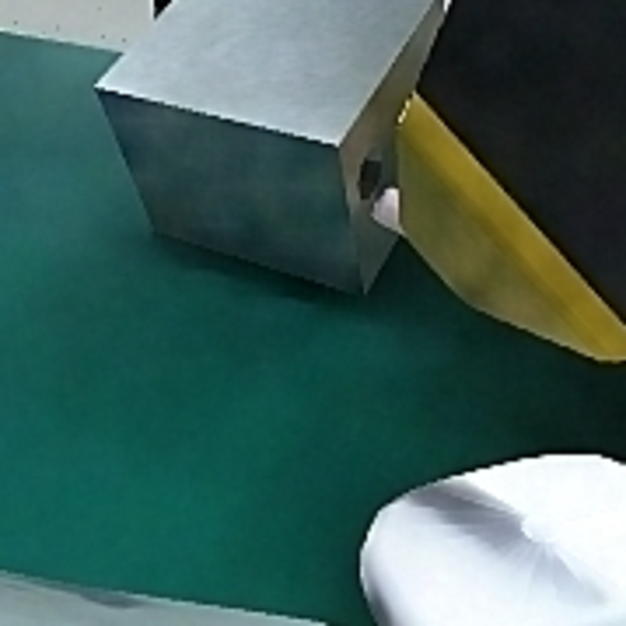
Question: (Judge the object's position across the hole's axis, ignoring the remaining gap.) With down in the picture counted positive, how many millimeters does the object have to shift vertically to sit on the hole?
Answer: -4 mm

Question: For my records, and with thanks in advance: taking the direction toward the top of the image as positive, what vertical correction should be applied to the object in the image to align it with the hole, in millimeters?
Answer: +4 mm

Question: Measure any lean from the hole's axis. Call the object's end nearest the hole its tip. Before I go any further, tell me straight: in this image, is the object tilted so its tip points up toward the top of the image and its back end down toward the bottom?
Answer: Yes

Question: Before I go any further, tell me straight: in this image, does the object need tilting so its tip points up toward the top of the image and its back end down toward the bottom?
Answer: No
